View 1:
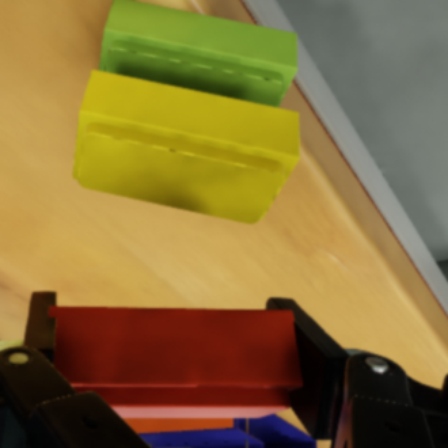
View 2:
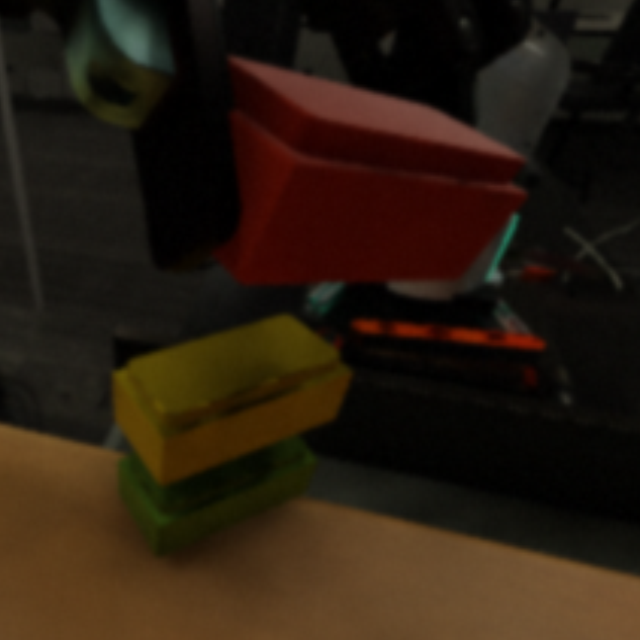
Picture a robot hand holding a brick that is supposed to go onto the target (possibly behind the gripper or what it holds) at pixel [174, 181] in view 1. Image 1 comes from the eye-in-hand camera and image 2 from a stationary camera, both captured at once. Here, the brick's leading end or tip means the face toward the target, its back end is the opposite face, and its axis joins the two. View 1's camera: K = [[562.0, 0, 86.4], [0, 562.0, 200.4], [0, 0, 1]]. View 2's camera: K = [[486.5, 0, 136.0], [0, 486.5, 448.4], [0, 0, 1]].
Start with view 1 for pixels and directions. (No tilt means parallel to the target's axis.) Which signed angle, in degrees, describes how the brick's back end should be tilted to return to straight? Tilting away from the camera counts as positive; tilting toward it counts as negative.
-11°
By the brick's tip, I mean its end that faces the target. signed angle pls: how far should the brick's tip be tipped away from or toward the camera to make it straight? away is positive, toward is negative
+11°
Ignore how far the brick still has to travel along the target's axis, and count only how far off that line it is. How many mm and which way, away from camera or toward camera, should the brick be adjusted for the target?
15.6 mm toward the camera.
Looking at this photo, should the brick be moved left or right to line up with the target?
It should be moved left.
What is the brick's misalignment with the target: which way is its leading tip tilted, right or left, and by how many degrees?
Left, 11 degrees
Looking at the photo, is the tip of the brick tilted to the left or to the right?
To the left.
